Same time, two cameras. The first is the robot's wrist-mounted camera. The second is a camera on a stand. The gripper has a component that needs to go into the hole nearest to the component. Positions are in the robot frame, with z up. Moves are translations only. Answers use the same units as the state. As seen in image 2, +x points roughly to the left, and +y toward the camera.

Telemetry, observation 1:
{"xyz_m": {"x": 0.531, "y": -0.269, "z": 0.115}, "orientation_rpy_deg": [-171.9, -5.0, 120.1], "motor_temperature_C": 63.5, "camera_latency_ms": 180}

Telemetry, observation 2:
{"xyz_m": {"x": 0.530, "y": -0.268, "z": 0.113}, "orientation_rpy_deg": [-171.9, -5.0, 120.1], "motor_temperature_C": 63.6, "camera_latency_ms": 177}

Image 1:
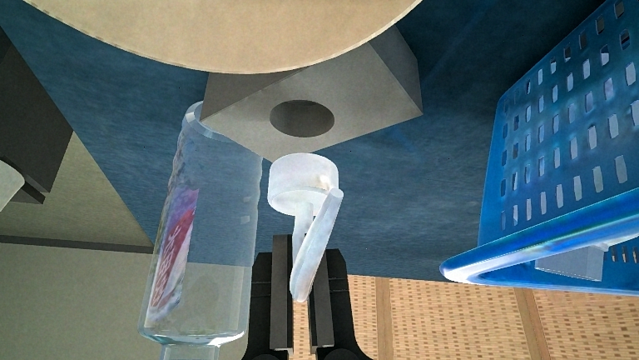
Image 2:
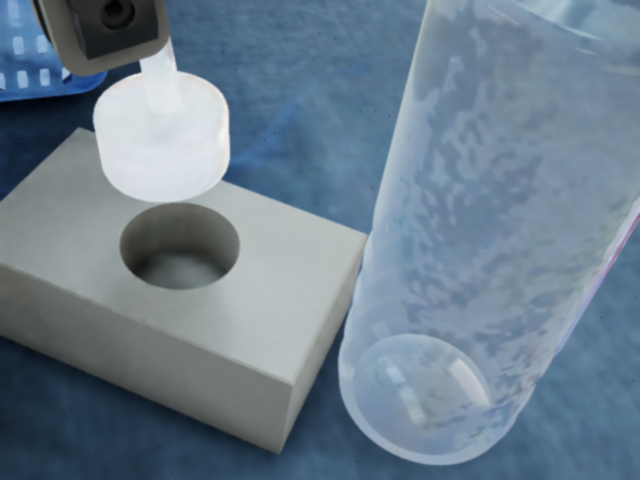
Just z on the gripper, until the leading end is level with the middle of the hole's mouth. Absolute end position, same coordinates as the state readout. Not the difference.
{"x": 0.530, "y": -0.268, "z": 0.085}
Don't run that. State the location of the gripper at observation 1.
{"x": 0.531, "y": -0.269, "z": 0.115}
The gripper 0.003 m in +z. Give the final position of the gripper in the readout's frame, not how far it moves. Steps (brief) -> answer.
Now at {"x": 0.530, "y": -0.268, "z": 0.113}
Move by {"x": 0.000, "y": 0.000, "z": 0.003}
x: 0.530 + 0.000 = 0.530
y: -0.268 + 0.000 = -0.268
z: 0.113 + 0.003 = 0.116
Final answer: {"x": 0.530, "y": -0.268, "z": 0.116}
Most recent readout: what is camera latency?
177 ms
